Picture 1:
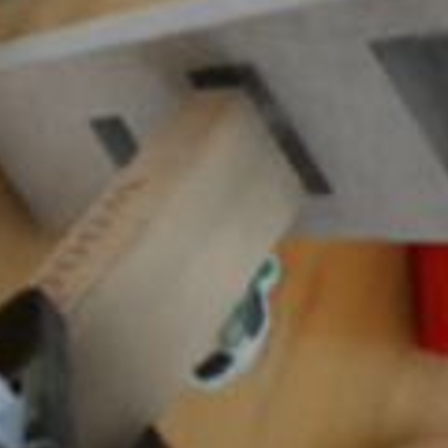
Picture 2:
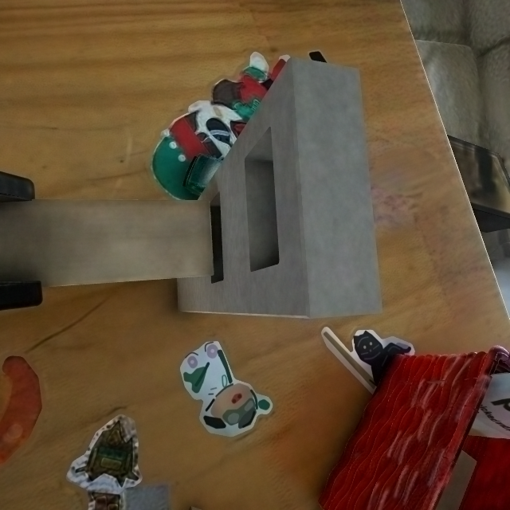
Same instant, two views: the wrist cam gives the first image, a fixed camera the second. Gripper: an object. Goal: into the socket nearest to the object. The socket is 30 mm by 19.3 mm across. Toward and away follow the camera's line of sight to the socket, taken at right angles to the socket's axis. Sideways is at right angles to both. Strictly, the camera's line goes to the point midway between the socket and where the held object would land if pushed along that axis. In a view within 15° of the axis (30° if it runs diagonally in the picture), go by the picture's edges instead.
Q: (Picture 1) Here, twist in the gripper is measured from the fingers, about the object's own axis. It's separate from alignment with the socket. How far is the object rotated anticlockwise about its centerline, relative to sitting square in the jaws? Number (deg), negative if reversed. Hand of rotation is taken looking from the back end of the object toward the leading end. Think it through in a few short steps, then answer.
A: Across its leading end, its midline runs from (216, 87) to (280, 192)
Square in the fingers, that would run from (213, 87) to (284, 192)
So it's rolled about 4° clockwise
Answer: -4

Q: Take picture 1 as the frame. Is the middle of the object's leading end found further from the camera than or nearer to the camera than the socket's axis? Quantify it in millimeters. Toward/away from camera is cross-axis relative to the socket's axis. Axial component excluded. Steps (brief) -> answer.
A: Picture 1: leading end at (249, 140), socket at (258, 131)
Picture 2: leading end at (207, 239), socket at (215, 239)
Let g be the gap along the axis, d the offset away from picture 1's camera, and s the offset to the right in picture 1
s ≈ -0.1 mm
In picture 1 it looks 2.4 mm out along the axis: 0.84 g + 0.54 d = 2.4
In picture 2 it looks -0.1 mm across the axis (down is positive): 0.61 d + 0.79 s = -0.1
Solving: g = 2.9 mm, d = 0.0 mm
Answer: 0.0 mm

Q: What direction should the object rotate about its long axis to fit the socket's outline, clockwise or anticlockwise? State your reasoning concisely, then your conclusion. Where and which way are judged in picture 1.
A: Across its leading end, its midline runs from (216, 87) to (280, 192)
Matched to the socket, that would run from (212, 87) to (285, 192)
So it's rolled about 5° clockwise
Answer: Anticlockwise

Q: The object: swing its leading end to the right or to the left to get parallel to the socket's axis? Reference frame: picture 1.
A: Right

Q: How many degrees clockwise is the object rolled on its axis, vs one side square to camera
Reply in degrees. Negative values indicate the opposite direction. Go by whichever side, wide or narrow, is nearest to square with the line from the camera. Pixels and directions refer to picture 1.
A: 35
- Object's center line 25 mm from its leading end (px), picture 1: (175, 240)
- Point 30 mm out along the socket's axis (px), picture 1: (162, 245)
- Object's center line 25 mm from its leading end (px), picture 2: (132, 241)
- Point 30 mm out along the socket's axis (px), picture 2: (125, 239)
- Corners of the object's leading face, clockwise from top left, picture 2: (200, 206), (210, 199), (214, 275), (204, 275)
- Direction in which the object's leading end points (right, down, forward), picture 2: [0.93, -0.05, 0.36]
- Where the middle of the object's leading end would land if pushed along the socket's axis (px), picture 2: (215, 239)
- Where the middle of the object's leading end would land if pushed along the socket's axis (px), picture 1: (257, 130)

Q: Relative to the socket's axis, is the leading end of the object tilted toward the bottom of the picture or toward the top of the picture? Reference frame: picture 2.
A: Up

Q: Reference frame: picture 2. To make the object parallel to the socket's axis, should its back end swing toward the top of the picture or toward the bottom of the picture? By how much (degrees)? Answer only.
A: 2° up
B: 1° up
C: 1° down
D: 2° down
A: A
